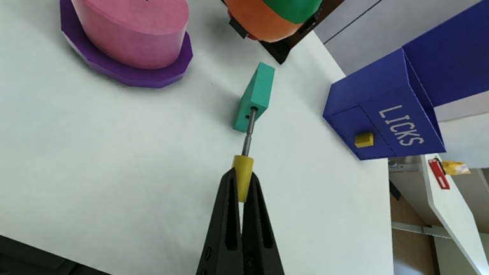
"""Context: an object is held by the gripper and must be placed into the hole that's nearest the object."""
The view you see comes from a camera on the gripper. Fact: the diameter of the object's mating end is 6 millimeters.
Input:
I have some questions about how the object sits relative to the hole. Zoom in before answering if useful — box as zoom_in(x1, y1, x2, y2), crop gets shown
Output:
zoom_in(210, 70, 310, 170)
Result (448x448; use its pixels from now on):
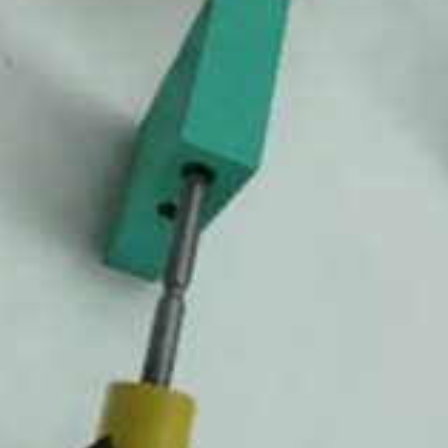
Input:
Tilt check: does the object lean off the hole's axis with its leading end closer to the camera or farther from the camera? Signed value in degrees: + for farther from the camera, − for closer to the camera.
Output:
-7
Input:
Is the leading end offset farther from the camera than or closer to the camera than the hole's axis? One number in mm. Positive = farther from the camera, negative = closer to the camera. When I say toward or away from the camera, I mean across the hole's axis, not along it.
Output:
-0.7
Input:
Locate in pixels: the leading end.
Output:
(197, 176)
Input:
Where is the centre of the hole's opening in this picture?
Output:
(197, 174)
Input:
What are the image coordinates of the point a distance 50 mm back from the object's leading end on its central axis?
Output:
(150, 404)
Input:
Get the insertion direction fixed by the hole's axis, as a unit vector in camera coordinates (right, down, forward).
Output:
[0.21, -0.89, 0.40]
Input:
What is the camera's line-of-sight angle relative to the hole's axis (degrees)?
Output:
55°
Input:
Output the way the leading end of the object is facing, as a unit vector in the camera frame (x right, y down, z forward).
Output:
[0.20, -0.94, 0.28]
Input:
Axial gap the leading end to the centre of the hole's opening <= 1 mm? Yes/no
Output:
Yes
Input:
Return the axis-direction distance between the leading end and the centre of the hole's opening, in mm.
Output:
1.0 mm
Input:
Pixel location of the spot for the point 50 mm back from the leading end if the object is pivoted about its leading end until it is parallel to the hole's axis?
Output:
(147, 396)
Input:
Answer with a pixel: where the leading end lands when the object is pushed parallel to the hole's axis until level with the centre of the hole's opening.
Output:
(198, 172)
